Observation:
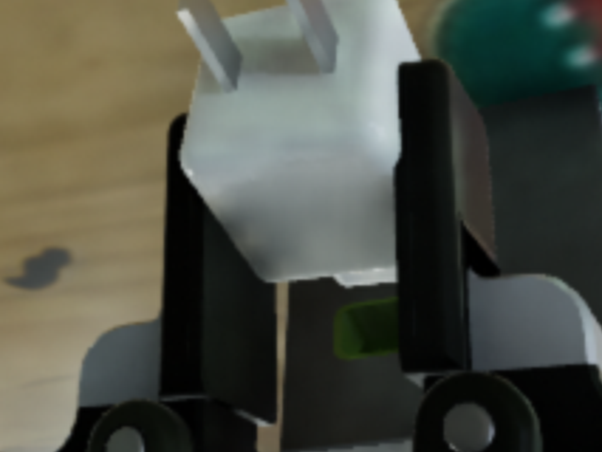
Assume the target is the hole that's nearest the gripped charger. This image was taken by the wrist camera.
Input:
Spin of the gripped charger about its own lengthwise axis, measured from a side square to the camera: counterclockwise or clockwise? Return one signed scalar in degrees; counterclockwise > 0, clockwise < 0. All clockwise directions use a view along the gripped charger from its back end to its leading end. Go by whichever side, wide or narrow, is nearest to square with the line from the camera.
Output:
-25
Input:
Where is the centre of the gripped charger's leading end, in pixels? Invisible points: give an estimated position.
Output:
(389, 264)
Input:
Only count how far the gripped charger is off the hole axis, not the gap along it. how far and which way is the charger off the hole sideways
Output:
4.3 mm right
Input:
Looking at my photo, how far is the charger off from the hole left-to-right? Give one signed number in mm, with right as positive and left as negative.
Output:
+4.3 mm
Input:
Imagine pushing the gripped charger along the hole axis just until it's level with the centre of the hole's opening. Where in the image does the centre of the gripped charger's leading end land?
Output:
(420, 326)
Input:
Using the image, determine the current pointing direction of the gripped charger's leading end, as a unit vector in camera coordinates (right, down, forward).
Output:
[0.41, 0.65, 0.64]
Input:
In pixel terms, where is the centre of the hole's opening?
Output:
(389, 325)
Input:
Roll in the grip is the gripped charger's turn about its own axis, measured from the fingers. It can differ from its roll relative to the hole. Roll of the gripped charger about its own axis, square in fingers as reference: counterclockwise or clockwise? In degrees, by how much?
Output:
0°
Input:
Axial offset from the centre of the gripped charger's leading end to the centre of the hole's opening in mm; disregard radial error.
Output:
17.0 mm
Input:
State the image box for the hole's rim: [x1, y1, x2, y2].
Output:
[340, 294, 440, 357]
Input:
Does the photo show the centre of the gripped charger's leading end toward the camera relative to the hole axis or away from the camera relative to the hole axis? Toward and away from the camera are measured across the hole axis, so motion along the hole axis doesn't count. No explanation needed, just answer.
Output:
Toward
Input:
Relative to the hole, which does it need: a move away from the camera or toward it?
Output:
away
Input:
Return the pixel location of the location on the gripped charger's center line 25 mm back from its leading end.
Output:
(331, 158)
